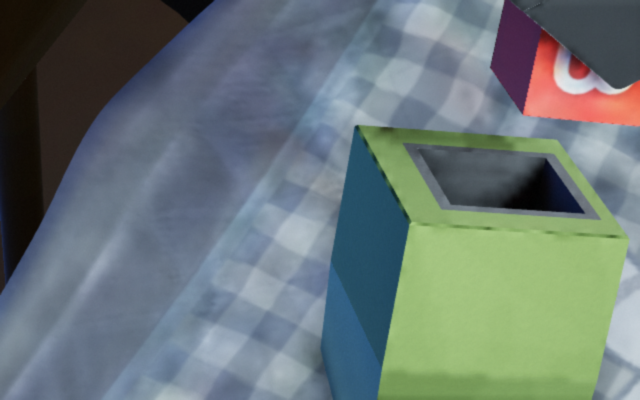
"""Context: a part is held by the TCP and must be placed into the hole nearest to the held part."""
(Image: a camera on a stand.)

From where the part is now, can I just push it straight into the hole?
Not yet. Shift the part 11.2 mm left and 6.2 mm toward the camera. Then guide it straight in.
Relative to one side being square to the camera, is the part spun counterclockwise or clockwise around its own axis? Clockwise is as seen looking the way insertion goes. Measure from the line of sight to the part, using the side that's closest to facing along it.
counterclockwise
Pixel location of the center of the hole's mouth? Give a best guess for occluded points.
(499, 180)
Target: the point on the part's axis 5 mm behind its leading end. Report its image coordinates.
(571, 77)
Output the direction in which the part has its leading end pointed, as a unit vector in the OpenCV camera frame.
[-0.17, 0.91, 0.38]
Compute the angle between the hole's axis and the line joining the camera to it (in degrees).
69
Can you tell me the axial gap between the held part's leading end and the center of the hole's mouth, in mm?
21.4
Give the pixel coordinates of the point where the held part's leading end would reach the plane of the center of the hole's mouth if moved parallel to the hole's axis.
(548, 180)
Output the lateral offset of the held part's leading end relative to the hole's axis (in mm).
12.8
